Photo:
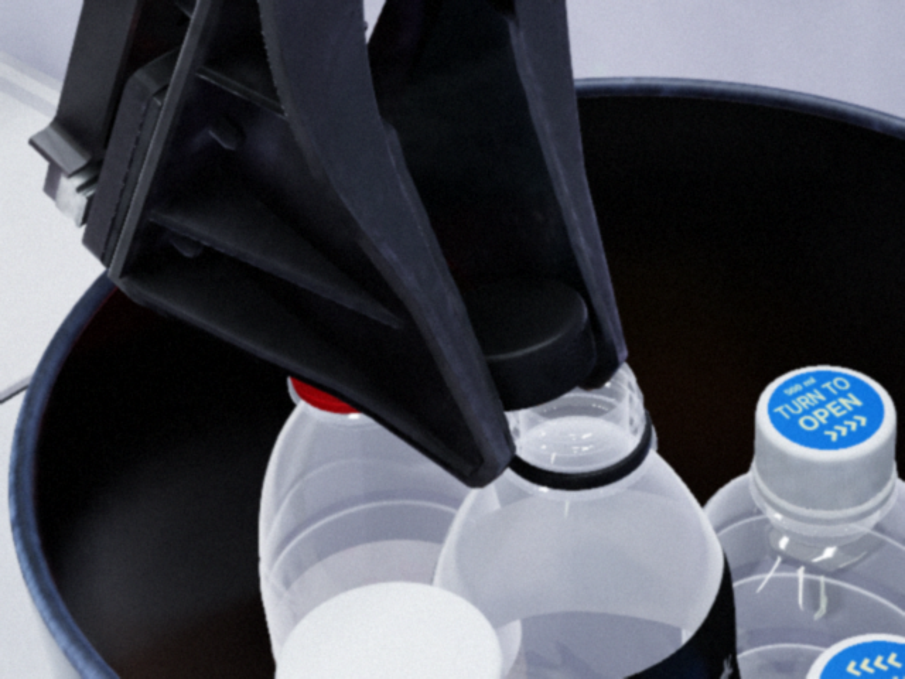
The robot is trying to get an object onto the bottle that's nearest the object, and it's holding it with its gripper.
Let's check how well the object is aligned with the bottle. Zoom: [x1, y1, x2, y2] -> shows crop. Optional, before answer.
[280, 160, 710, 590]
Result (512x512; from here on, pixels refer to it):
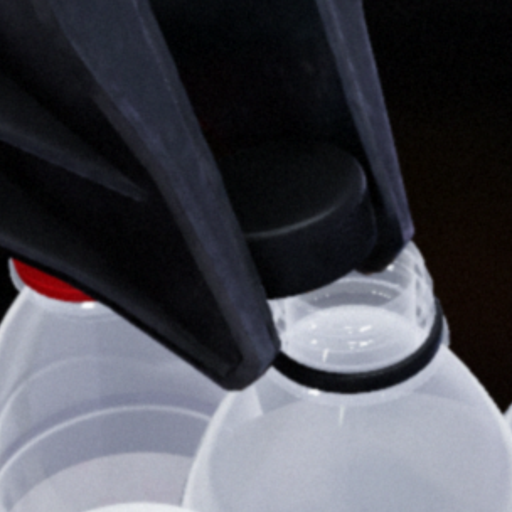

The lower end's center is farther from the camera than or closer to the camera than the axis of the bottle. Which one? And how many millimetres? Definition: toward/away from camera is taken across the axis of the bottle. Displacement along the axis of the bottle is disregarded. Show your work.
Lower end at [283, 247], bottle at [348, 267]
Gap along the axis ≈ 8.8 mm
Pushed straight on, it lands at [286, 290]
Its miss has a component of 19.3 px closer to the camera
Scale that way ≈ 3.96 px/mm
Offset = 19.3 / 3.96 = 4.9 mm
Answer: 4.9 mm closer

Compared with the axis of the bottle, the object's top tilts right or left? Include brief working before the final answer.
Lower end at [283, 247]
10 mm back along its center line: [271, 194]
If it were straight, that would be at [280, 198]
The difference has a component of 8.8 px left
At about 6.4 px/mm, that's 8.8 / 6.4 = 1.4 mm
Its top leans asin(1.4 / 10) = 8° that way, so its lower end points right
Answer: left

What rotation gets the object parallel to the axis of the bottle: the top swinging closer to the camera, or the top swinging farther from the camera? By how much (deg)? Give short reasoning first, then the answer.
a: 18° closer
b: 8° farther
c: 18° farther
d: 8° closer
Lower end at [283, 247]
10 mm back along its center line: [271, 194]
If it were straight, that would be at [280, 198]
The difference has a component of 5.3 px farther from the camera
At about 3.91 px/mm, that's 5.3 / 3.91 = 1.4 mm
Its top leans asin(1.4 / 10) = 8° that way, so its lower end points closer to the camera
Answer: d
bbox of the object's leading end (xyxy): [191, 197, 376, 301]
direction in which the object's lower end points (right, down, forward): [0.21, 0.85, 0.49]
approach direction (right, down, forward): [0.07, 0.78, 0.62]
